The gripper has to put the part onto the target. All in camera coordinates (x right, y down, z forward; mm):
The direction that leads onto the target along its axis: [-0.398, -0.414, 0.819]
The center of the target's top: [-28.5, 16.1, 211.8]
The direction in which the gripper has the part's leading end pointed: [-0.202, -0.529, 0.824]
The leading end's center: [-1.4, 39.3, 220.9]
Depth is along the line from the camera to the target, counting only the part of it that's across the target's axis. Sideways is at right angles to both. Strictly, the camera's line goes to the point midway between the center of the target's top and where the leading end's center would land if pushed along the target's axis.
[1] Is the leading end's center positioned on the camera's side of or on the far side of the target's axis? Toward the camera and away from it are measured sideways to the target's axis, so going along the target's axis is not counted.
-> far side

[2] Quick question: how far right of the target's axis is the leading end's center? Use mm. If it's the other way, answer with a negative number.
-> +11.0

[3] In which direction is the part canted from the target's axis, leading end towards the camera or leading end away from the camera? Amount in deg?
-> 0°

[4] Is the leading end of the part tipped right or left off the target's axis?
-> right
